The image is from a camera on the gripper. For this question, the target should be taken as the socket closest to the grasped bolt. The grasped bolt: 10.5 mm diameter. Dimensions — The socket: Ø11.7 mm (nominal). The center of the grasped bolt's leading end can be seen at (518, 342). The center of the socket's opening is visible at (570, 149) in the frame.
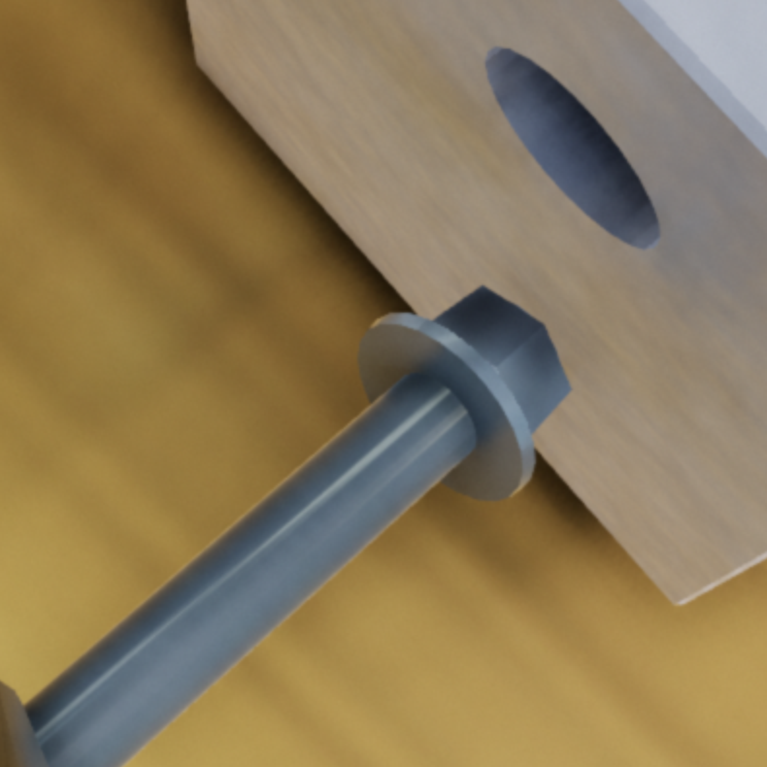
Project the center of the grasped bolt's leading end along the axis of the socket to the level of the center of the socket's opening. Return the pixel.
(607, 267)
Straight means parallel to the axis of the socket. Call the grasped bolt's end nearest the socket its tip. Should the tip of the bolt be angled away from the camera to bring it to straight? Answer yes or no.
no
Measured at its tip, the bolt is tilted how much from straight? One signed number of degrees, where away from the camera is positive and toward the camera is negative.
+20°
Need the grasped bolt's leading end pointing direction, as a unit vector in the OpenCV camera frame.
[0.69, -0.55, 0.47]
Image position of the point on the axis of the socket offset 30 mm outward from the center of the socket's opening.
(58, 574)
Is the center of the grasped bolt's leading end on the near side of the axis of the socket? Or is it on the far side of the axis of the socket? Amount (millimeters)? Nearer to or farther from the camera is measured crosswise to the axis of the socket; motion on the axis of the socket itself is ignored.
Far side, 8.5 mm
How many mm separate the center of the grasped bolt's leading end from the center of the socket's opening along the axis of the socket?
5.9 mm
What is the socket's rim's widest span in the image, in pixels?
258 px
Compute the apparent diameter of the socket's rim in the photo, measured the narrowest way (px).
73 px
